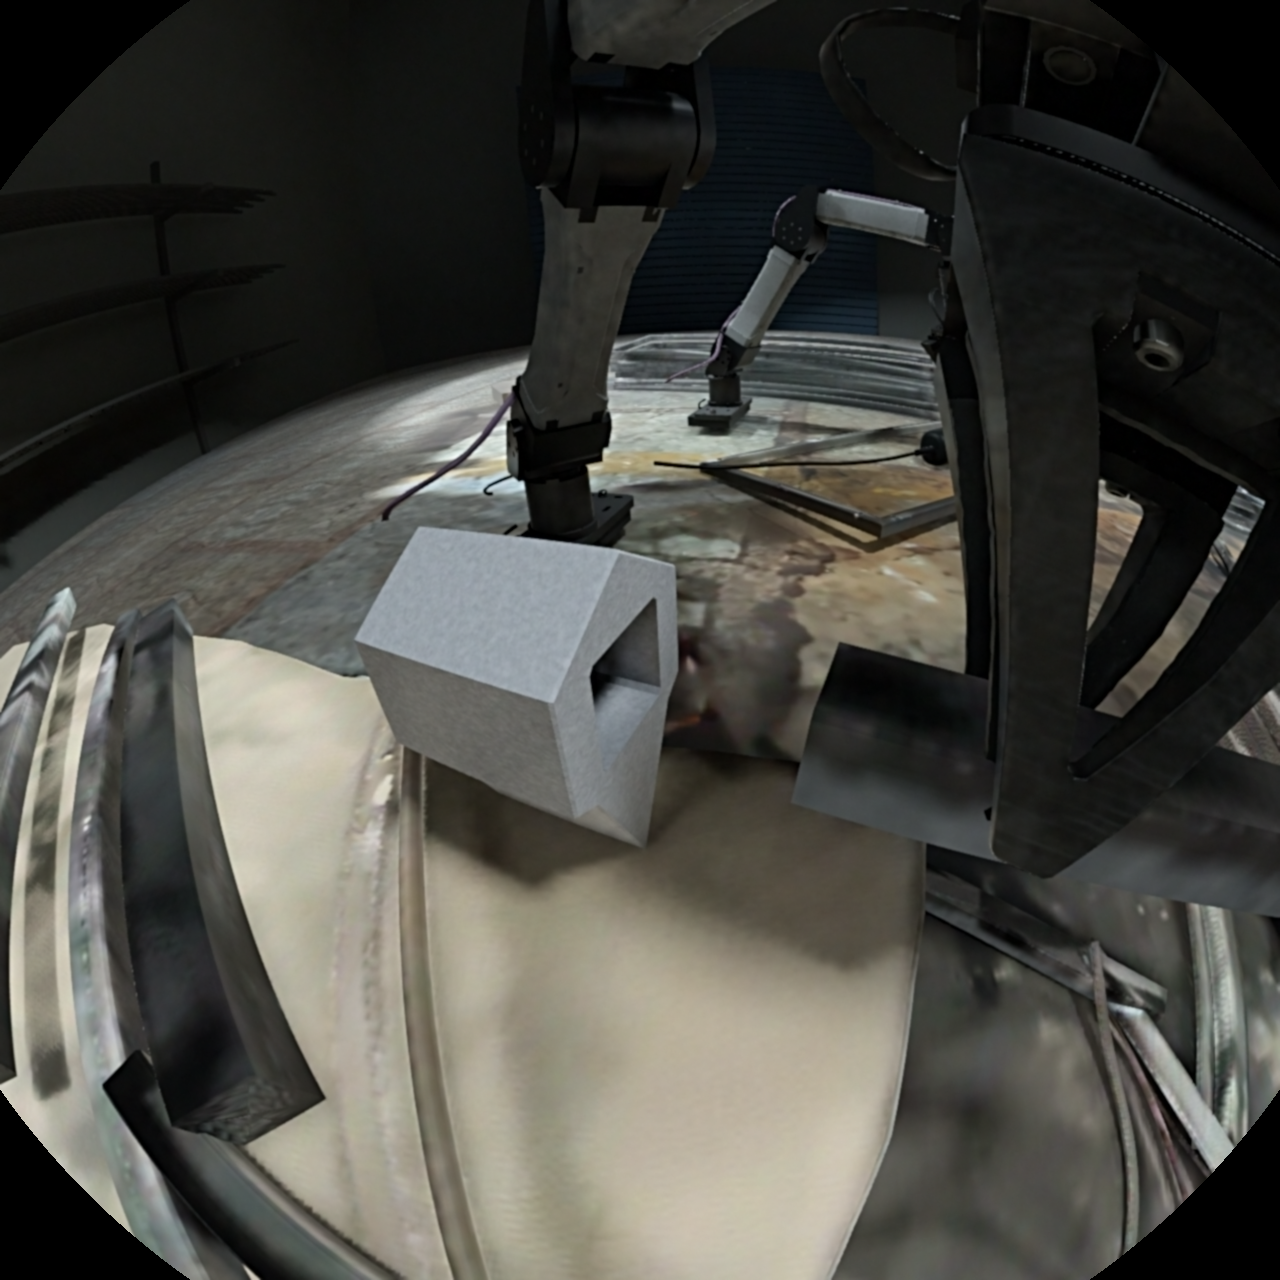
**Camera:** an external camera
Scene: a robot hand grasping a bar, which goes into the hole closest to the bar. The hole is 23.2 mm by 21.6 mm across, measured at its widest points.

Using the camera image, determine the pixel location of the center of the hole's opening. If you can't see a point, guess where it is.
(630,683)
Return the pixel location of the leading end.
(817,721)
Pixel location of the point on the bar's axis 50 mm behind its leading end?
(1091,795)
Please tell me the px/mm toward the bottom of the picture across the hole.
6.1
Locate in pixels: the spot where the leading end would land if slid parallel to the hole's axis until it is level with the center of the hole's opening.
(646,681)
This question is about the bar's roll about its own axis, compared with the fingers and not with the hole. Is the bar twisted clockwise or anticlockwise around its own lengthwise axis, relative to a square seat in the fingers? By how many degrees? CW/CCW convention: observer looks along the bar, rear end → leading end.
Anticlockwise, 21 degrees
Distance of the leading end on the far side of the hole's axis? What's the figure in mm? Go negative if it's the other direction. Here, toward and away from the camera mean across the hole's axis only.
7
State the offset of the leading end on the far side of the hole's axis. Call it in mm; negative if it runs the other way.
7
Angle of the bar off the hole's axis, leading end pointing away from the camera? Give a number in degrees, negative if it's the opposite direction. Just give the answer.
1
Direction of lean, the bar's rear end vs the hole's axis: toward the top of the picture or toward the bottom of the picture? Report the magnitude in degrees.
Down, 3 degrees
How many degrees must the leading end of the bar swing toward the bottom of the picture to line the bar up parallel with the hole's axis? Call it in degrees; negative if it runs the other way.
3
